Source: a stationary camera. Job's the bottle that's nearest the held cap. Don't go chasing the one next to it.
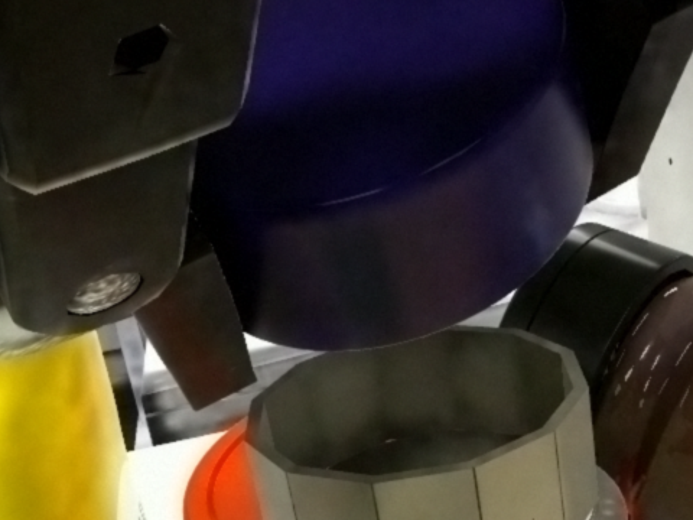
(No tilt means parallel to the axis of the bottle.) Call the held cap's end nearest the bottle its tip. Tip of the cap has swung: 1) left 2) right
2

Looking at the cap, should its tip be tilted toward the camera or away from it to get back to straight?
toward

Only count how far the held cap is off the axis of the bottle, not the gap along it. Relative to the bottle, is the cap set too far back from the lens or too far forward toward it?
Too far back from the lens, 3.5 mm.

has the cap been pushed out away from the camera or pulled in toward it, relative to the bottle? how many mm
pushed out away from the camera, 3.5 mm

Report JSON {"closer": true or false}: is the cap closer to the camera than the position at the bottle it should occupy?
{"closer": false}
